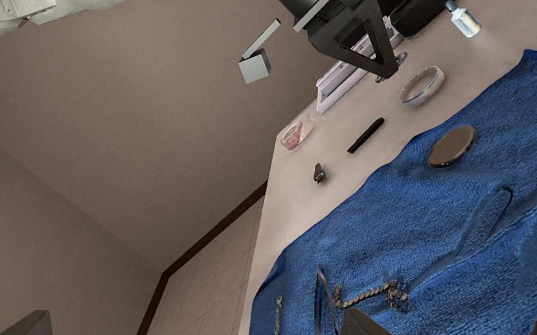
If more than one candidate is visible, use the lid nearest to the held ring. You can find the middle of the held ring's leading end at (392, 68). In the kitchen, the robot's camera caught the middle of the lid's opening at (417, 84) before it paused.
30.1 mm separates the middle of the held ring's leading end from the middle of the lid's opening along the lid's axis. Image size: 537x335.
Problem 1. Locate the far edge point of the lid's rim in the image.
(412, 78)
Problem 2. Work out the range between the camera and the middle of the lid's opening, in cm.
54.9 cm
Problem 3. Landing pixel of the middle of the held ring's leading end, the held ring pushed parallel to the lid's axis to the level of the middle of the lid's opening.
(412, 89)
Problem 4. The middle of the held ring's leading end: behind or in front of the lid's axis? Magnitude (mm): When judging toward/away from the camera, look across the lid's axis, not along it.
Unclear from this view: probably between 2 mm in front and 10 mm behind. A closer look or another angle would help.
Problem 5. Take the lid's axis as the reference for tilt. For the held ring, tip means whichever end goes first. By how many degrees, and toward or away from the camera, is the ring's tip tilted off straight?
3 degrees, toward the camera.
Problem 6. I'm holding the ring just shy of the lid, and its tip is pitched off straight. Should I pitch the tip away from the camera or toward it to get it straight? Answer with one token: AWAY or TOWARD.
AWAY
